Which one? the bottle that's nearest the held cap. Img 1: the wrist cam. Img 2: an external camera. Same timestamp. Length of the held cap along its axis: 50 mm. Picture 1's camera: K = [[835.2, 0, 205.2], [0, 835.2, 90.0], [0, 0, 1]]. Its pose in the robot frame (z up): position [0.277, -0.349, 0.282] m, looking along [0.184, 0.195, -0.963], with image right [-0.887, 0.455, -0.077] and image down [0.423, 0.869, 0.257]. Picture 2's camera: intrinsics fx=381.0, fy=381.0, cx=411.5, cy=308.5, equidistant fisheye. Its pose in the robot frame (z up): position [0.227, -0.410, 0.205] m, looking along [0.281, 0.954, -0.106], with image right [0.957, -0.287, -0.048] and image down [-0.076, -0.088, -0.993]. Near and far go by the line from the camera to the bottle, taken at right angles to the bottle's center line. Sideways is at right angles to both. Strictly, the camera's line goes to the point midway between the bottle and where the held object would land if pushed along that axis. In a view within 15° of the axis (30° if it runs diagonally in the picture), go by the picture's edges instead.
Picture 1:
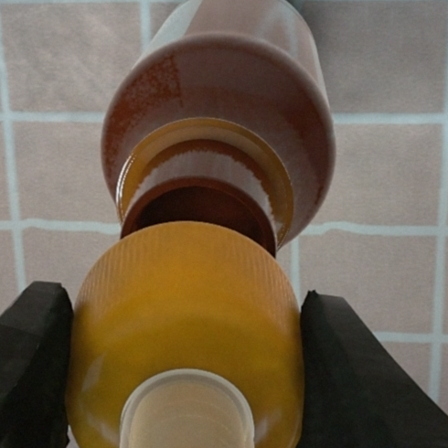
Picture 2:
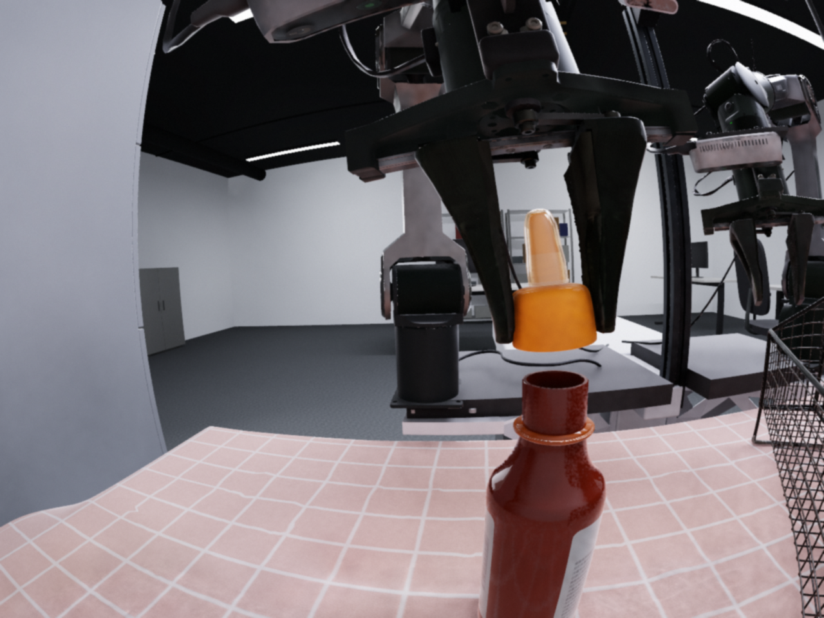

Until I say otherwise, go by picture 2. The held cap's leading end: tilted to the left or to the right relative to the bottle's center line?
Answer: right

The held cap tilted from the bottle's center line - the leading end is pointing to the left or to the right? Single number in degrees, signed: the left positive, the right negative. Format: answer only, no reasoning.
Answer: -5

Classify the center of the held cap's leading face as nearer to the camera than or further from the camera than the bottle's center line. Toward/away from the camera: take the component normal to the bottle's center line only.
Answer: further

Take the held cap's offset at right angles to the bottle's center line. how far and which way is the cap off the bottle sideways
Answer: 0.6 mm left

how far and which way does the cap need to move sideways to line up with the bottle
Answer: 0.6 mm right
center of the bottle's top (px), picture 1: [197, 250]
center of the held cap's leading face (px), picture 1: [186, 323]
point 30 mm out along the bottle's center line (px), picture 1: [175, 360]
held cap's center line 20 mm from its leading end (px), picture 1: [183, 413]
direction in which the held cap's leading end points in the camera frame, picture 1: [0.00, -0.27, 0.96]
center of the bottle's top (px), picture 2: [555, 378]
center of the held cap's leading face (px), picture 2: [554, 342]
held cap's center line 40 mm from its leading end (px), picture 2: [543, 234]
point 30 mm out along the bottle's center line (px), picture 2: [556, 296]
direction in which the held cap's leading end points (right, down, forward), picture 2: [0.13, 0.99, 0.08]
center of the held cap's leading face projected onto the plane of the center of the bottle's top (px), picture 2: [554, 374]
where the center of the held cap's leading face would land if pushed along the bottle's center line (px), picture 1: [194, 281]
